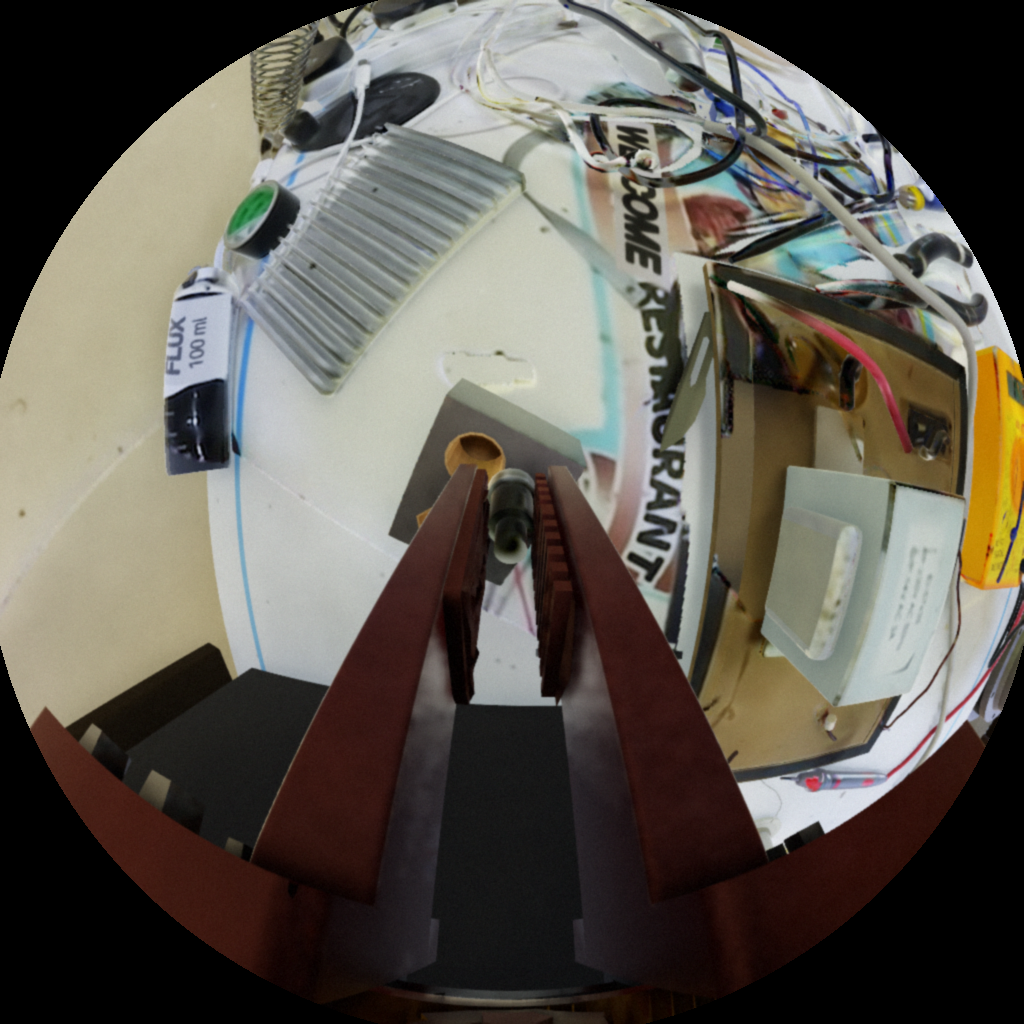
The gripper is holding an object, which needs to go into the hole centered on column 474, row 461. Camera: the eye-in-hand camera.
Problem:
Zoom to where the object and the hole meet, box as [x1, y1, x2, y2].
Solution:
[370, 360, 600, 590]
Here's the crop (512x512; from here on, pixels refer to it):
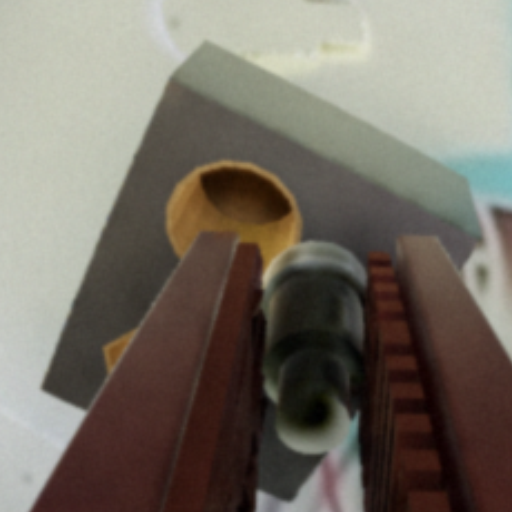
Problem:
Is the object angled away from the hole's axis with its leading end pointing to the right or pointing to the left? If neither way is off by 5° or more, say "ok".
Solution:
ok
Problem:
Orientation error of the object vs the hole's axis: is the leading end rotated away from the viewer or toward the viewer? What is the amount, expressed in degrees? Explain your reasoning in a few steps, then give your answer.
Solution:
If it were straight, the object would be seen about 29° from end-on
It's seen about 26° from end-on
Its tail end leans 29 - 26 = 3° toward the viewer, so its leading end points away from the viewer
Answer: 3° away
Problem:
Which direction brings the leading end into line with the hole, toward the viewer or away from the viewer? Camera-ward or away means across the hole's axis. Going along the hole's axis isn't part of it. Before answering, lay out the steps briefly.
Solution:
Leading end at (315, 286), hole at (233, 225)
Gap along the axis ≈ 2.6 mm
Pushed straight in, it lands at (317, 276)
Its miss has a component of 27.5 px away from the viewer
Scale that way ≈ 7.39 px/mm
Offset = 27.5 / 7.39 = 3.7 mm
Answer: toward
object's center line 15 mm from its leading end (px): (314, 351)
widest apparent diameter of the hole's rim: 126 px
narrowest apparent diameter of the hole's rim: 111 px
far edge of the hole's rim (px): (220, 279)
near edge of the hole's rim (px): (246, 168)
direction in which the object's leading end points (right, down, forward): [0.01, -0.49, 0.87]
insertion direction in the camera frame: [0.07, -0.54, 0.84]
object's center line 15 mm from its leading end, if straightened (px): (305, 357)
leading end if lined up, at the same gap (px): (229, 235)
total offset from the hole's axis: 12.0 mm
